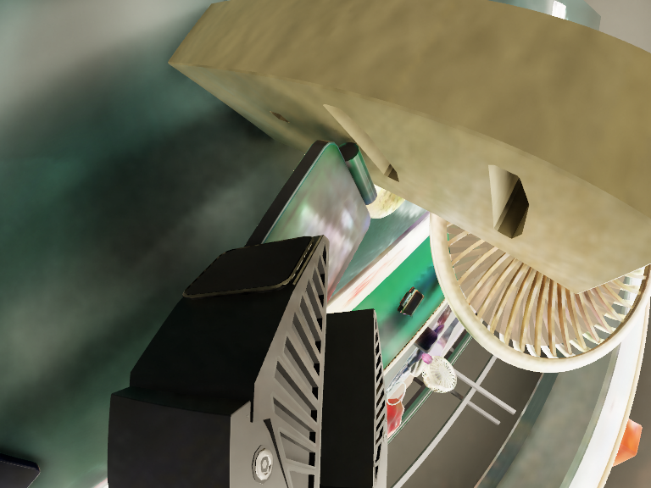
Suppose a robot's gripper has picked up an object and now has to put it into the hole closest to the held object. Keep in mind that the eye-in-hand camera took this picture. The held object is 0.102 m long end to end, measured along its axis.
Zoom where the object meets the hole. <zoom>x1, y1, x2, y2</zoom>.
<zoom>240, 60, 460, 280</zoom>
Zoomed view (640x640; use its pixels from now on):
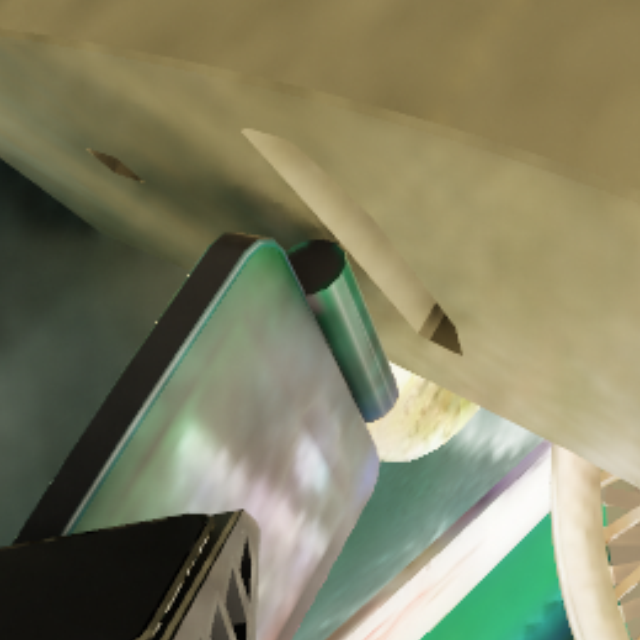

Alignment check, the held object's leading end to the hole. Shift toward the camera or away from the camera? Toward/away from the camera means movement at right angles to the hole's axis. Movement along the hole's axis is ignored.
toward

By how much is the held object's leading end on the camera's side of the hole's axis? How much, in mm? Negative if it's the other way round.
-13

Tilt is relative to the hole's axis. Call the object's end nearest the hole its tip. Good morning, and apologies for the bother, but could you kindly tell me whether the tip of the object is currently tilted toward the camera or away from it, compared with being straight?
Away

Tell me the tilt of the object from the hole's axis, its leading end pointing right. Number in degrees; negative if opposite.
0

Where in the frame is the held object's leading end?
[356, 310]

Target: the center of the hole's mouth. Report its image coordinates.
[381, 262]

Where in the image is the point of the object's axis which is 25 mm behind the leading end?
[260, 473]

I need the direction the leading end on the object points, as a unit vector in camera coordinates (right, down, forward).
[0.49, -0.84, 0.25]

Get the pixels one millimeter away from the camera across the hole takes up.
2.1

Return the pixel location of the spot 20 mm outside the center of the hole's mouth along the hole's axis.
[291, 413]

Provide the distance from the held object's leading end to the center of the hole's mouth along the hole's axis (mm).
4 mm

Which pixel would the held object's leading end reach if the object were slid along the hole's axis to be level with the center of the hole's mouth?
[371, 285]
